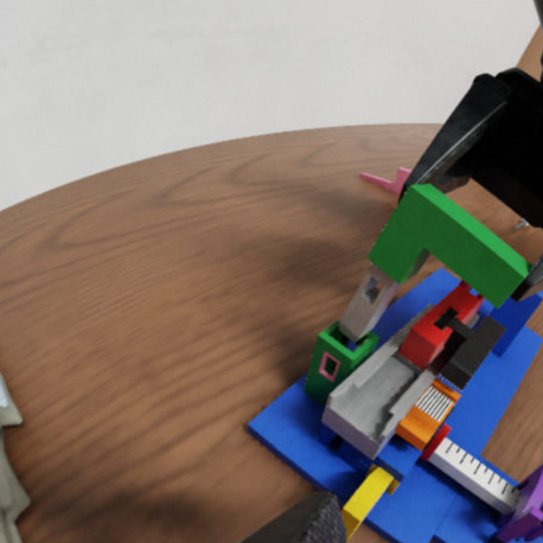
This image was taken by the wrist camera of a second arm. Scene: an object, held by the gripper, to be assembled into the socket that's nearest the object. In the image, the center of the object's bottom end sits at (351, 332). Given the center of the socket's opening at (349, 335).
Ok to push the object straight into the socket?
No. Tilt the object's top 8° to the left and 3° nearer to the camera, pivoting on its bottom. Shift the object 3.1 mm further from the camera. Then push it straight in.
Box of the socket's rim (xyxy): [329, 320, 370, 351]
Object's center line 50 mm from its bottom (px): (396, 259)
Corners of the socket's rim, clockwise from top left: (329, 334), (347, 320), (370, 337), (352, 351)
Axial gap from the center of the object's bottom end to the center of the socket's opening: 5.6 mm
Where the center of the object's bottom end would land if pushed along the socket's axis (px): (349, 339)
